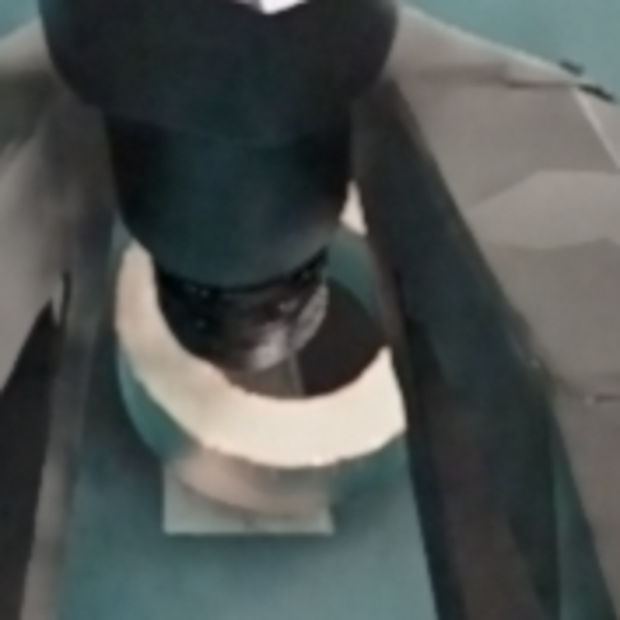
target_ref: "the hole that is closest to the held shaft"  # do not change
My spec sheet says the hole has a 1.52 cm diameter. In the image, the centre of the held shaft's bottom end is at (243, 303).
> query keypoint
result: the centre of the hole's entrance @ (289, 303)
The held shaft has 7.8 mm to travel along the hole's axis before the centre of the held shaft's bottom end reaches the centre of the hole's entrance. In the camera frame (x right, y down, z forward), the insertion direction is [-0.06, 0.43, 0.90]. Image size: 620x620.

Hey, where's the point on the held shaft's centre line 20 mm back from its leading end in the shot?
(233, 170)

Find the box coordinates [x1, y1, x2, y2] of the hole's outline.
[184, 208, 394, 401]

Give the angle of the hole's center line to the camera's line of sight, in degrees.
25

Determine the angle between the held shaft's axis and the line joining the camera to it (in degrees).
25

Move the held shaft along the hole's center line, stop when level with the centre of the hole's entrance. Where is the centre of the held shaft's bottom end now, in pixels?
(238, 348)

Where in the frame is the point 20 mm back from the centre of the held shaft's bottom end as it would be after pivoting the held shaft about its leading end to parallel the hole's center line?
(257, 171)

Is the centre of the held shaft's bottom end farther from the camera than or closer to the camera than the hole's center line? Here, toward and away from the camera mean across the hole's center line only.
Closer

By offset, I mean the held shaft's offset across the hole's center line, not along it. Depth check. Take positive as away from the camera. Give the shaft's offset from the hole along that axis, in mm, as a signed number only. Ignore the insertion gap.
-4

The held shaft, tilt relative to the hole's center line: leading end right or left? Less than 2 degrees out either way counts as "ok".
Right
